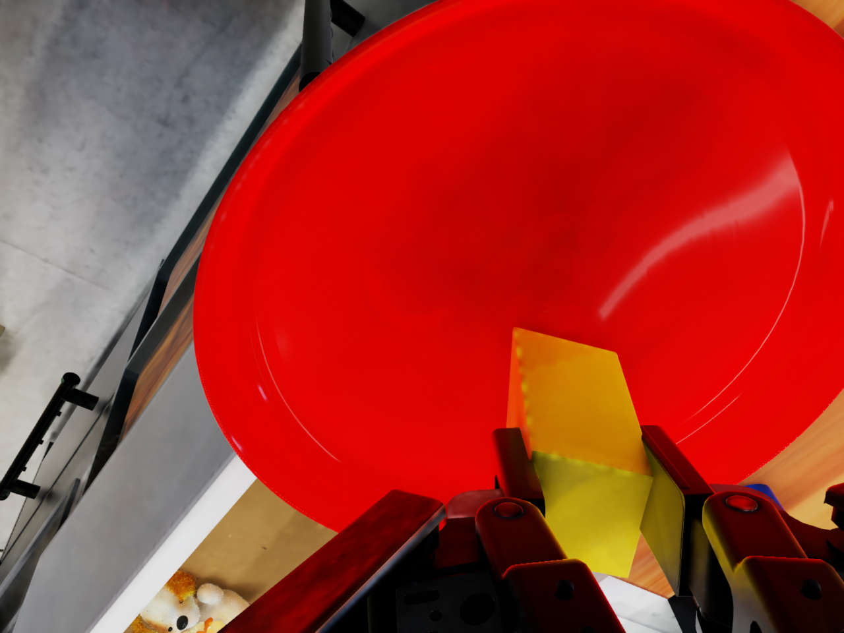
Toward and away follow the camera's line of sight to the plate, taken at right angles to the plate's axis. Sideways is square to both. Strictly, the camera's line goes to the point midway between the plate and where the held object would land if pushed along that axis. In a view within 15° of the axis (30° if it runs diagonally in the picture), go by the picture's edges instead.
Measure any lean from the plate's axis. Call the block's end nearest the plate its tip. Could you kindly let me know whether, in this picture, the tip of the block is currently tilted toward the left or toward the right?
The tip is tilted toward the right.
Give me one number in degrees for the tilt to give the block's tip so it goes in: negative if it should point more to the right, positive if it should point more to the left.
+7°
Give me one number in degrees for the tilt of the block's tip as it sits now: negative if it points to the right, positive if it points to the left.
-7°
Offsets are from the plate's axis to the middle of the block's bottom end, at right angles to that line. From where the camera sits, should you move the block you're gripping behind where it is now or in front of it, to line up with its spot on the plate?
In front
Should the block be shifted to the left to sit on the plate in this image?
No
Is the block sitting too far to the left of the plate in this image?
Yes
